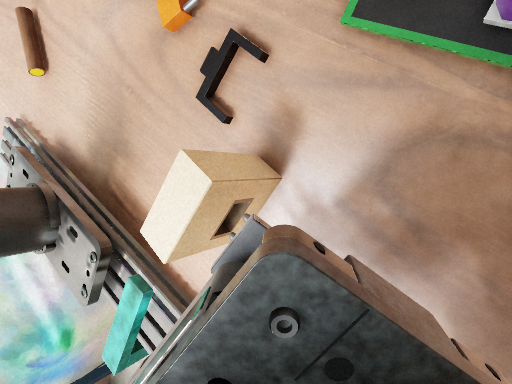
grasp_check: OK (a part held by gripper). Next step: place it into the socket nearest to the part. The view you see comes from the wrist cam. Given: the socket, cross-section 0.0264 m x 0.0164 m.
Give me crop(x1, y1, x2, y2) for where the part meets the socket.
crop(180, 170, 280, 270)
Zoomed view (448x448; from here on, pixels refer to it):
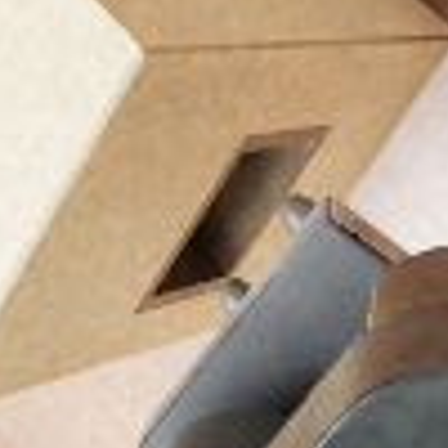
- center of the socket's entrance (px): (234, 218)
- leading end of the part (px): (257, 244)
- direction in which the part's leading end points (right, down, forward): [-0.65, -0.63, 0.43]
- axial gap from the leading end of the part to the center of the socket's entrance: 8.8 mm
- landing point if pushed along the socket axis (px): (215, 198)

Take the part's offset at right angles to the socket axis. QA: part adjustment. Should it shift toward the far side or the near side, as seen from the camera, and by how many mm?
Far side, 9.3 mm

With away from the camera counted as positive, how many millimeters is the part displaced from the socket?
-9.3 mm

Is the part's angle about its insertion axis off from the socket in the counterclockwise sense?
No.

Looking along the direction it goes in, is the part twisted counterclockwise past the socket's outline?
No.

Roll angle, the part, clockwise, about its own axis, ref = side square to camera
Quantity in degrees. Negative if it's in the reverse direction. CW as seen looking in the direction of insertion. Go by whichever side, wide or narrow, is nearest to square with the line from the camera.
-26

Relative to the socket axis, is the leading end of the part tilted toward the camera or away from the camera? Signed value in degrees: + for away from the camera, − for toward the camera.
+2

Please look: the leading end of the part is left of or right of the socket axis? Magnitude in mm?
left, 0.1 mm
